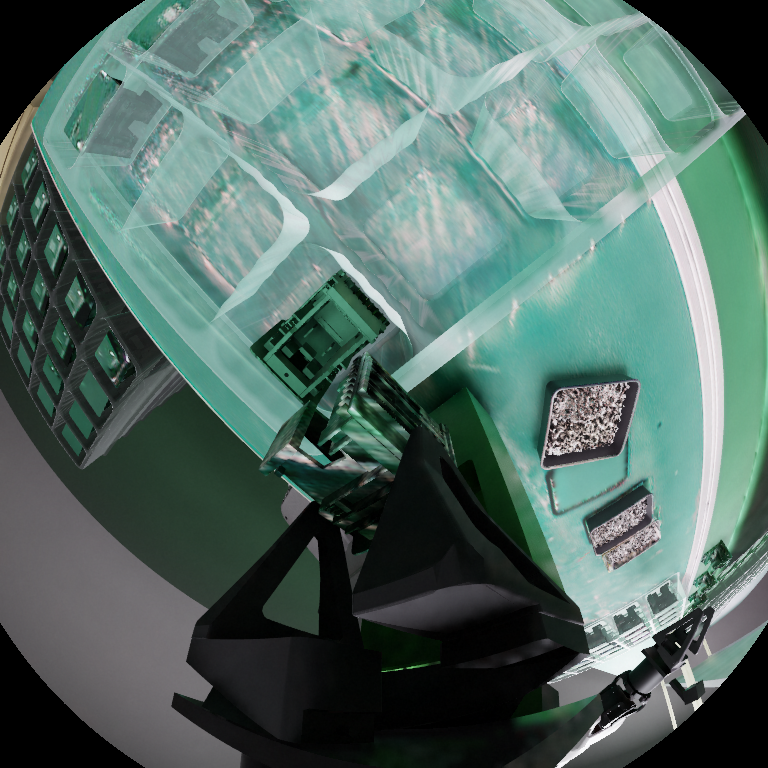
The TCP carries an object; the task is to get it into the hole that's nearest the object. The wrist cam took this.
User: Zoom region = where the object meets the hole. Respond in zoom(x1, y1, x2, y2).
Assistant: zoom(200, 310, 530, 640)
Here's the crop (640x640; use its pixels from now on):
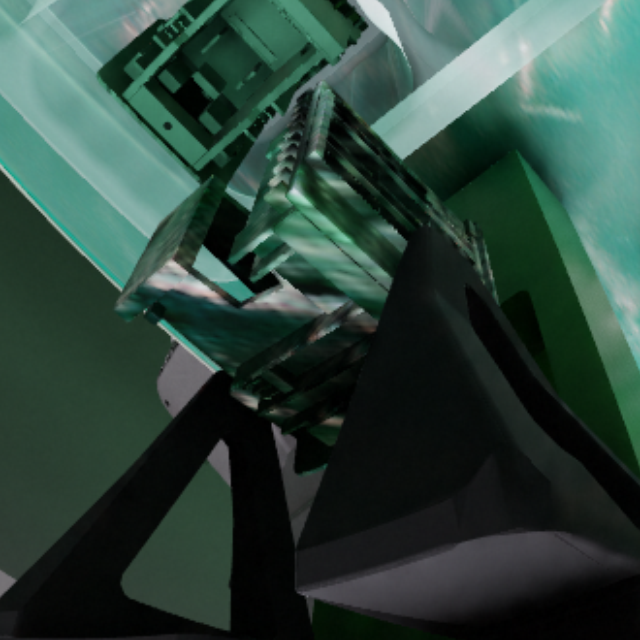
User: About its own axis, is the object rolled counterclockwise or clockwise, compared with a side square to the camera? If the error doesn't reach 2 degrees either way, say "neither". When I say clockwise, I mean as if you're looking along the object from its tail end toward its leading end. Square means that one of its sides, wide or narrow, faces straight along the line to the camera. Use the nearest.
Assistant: Clockwise
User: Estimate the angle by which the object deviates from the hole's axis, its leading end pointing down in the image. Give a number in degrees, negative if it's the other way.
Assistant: -1
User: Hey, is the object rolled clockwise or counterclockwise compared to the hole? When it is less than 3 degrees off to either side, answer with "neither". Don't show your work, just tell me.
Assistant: neither
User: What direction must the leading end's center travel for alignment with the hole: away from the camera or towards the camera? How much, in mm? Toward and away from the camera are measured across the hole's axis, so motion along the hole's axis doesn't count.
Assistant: Towards, 0.6 mm
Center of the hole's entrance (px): [445, 418]
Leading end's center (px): [394, 352]
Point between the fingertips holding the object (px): [328, 325]
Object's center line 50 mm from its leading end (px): [237, 220]
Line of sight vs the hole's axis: 50 degrees
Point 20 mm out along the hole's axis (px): [395, 380]
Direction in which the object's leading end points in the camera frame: [0.67, 0.68, 0.31]
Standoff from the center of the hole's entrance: 25.0 mm
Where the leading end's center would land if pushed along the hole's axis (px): [457, 402]
